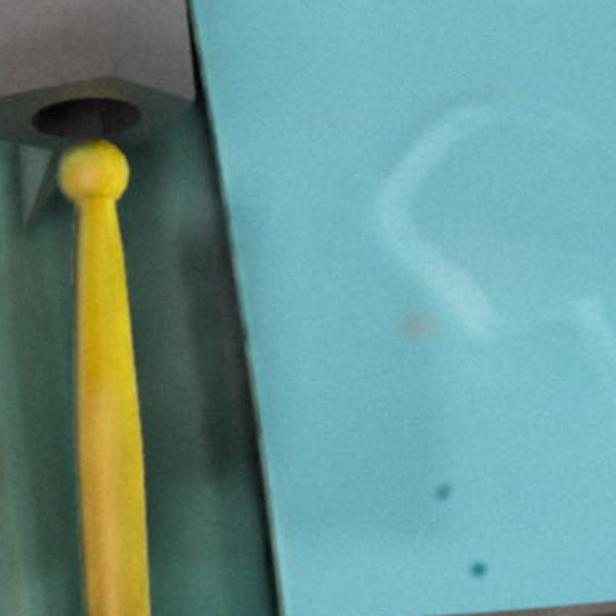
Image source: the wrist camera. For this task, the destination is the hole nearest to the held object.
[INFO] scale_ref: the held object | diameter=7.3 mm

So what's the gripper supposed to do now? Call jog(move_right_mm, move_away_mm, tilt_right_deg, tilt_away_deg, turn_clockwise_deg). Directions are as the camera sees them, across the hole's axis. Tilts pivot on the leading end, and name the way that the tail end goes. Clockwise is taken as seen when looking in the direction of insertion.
jog(-0.2, -1.6, 0, -3, 0)
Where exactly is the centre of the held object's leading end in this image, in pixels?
(90, 139)
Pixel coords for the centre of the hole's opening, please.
(86, 118)
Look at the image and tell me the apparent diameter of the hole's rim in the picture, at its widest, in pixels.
110
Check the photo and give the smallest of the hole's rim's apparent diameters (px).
39
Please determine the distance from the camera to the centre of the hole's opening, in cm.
10.1 cm
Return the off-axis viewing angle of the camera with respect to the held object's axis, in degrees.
73
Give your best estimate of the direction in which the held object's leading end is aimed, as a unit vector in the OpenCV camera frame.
[-0.06, -1.00, 0.03]
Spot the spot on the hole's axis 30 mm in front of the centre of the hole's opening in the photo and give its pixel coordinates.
(106, 419)
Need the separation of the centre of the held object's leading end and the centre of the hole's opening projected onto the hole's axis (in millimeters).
1.6
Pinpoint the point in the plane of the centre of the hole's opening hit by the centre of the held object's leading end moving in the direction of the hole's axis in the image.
(89, 124)
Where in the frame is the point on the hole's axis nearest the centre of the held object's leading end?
(87, 133)
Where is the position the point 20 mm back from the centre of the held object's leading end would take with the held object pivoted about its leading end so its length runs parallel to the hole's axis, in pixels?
(103, 334)
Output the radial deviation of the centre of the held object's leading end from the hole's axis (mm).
1.6
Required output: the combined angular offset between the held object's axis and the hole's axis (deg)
3
